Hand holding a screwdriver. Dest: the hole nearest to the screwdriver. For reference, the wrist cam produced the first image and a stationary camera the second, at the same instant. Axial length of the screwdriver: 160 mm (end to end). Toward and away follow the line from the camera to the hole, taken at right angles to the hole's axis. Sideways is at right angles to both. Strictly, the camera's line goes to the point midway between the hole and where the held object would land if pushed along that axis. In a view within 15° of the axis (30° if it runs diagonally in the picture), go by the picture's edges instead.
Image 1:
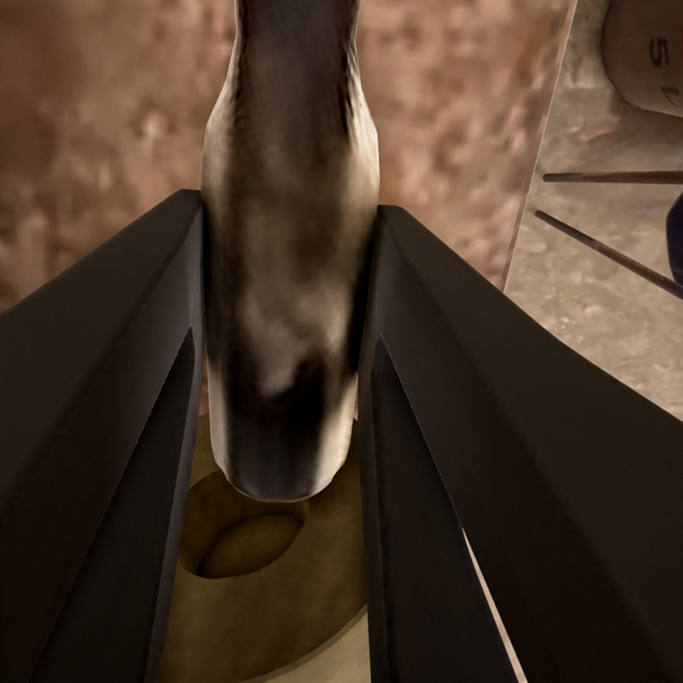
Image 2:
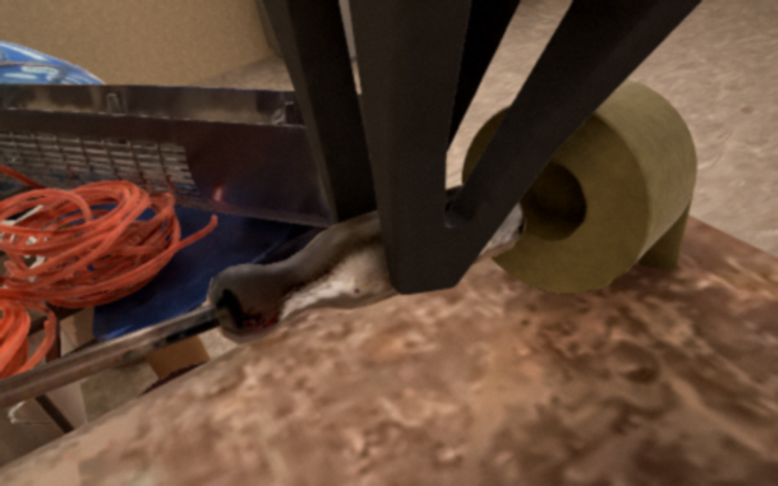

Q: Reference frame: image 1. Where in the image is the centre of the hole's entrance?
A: [237, 514]

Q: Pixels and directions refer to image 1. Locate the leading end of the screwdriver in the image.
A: [280, 468]

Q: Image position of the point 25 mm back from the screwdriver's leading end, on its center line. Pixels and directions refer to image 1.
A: [284, 312]

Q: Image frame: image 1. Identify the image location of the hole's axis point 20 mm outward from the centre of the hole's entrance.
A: [193, 410]

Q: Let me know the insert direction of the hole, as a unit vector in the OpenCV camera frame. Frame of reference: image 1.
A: [0.17, 0.78, 0.60]

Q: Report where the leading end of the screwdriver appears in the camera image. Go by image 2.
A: [505, 210]

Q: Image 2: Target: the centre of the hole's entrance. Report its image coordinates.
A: [544, 201]

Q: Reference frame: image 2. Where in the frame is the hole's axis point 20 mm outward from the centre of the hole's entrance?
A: [498, 230]

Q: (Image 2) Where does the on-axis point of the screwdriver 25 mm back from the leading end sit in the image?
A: [420, 241]

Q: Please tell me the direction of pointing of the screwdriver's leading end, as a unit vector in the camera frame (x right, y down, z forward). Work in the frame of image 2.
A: [0.82, -0.29, 0.49]

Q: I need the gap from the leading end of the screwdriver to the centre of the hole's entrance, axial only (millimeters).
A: 5

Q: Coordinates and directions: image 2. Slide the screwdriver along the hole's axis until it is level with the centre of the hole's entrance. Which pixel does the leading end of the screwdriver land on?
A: [515, 204]

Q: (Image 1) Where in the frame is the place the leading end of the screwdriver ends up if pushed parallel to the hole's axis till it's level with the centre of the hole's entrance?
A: [287, 490]

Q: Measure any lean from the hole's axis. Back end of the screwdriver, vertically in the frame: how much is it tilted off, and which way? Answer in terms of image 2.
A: 8°, up

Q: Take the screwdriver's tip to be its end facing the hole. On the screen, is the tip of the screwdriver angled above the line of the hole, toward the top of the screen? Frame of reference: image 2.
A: No

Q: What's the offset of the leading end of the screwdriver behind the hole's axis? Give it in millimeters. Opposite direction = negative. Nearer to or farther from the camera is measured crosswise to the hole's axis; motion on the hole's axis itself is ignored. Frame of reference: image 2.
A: 7

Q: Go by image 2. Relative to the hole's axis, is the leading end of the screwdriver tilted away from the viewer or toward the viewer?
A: Toward
